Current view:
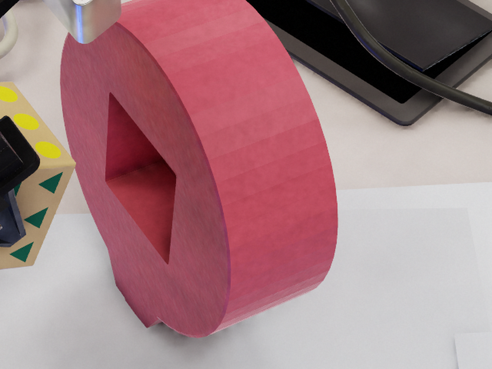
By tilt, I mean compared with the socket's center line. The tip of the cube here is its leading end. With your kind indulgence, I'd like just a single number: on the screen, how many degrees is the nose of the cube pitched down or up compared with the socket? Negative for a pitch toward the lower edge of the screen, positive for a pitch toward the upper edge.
-13°
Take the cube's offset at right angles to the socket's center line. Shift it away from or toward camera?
Away
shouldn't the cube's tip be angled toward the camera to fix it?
yes
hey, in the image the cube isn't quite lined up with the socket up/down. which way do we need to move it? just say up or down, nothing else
down
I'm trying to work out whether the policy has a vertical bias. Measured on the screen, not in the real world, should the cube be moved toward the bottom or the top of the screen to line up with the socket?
Bottom
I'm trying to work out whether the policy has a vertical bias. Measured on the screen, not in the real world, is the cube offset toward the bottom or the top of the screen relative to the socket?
Top
